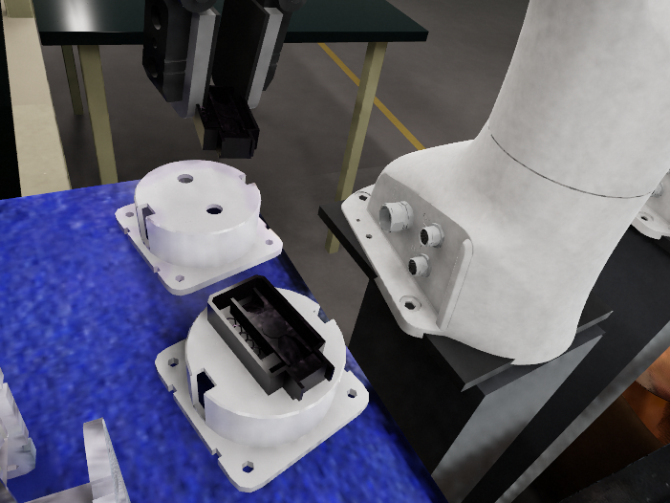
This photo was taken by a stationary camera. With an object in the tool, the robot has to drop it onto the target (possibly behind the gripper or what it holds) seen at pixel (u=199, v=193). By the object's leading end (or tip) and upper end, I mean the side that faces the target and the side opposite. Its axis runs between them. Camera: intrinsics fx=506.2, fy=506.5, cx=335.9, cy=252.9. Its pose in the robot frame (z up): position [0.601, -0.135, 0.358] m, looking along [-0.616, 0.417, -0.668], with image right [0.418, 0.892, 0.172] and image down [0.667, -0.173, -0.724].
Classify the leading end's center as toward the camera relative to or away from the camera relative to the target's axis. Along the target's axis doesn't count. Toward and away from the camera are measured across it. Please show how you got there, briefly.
Leading end at [222, 129], target at [199, 193]
Gap along the axis ≈ 18.0 mm
Pushed straight on, it lands at [221, 174]
Its miss has a component of 19.7 px away from the camera
Scale that way ≈ 1.7 px/mm
Offset = 19.7 / 1.7 = 11.6 mm
Final answer: away
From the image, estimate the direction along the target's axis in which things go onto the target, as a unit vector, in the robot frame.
[0.00, 0.00, -1.00]
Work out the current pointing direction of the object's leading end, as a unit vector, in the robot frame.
[-0.02, -0.08, -1.00]
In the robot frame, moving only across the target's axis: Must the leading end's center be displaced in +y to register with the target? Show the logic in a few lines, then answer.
Move right ≈ -7.4 mm, along [0.26, 0.97, 0.00]
Move away from the camera ≈ -11.6 mm, along [-0.97, 0.26, 0.00]
y: -7.4 × 0.97 + -11.6 × 0.26 = -10.2 mm
Final answer: no
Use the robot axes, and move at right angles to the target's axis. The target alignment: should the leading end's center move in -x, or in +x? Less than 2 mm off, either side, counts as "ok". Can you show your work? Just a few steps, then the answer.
Move right ≈ -7.4 mm, along [0.26, 0.97, 0.00]
Move away from the camera ≈ -11.6 mm, along [-0.97, 0.26, 0.00]
x: -7.4 × 0.26 + -11.6 × -0.97 = 9.3 mm
Final answer: +x
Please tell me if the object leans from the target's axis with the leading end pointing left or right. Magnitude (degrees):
4 degrees left
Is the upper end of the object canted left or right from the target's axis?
right
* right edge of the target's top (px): [261, 195]
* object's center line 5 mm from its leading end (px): [224, 116]
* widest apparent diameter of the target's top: 127 px
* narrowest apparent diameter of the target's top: 74 px
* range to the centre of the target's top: 17.9 cm
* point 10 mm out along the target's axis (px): [199, 168]
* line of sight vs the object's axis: 60 degrees
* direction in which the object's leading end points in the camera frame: [-0.25, 0.72, 0.65]
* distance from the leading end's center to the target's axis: 13.8 mm
